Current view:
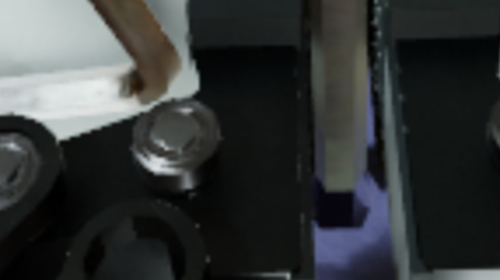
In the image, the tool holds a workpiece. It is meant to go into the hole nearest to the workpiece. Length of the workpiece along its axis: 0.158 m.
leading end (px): [339, 171]
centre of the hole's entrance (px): [338, 190]
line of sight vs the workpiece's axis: 31°
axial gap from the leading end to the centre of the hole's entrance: 4.3 mm
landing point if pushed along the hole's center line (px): [338, 190]

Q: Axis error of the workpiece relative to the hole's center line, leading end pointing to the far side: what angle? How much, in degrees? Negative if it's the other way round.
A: -7
